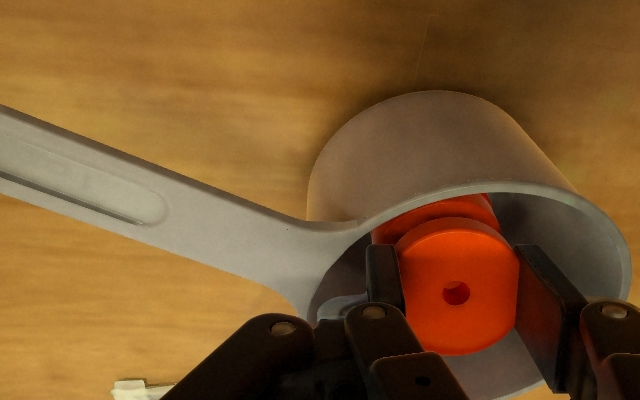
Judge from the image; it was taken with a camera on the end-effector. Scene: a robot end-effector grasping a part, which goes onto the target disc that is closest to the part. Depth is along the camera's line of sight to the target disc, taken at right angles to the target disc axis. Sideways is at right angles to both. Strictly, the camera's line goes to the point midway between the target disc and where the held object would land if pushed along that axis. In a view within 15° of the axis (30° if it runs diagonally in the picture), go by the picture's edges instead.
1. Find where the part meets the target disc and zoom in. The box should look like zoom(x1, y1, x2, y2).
zoom(290, 130, 530, 370)
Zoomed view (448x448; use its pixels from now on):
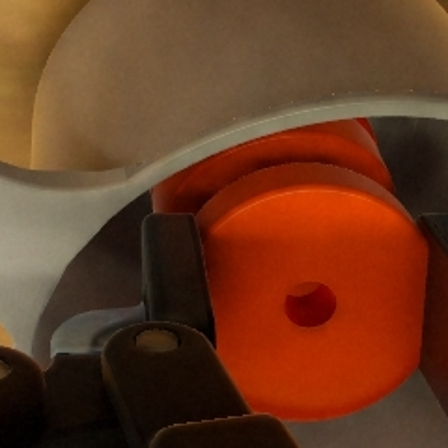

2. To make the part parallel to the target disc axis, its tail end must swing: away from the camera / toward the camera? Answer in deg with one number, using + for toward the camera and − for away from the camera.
-20.0

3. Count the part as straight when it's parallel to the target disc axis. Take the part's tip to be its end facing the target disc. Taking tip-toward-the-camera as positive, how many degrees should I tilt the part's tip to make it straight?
20.0 degrees
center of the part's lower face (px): [297, 277]
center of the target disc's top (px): [279, 228]
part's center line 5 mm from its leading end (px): [303, 293]
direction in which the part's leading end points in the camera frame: [0.04, -0.32, 0.95]
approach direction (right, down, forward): [-0.08, -0.61, 0.79]
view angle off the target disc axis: 45.2°
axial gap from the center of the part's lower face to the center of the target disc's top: 10.8 mm
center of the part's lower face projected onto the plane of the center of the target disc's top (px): [280, 228]
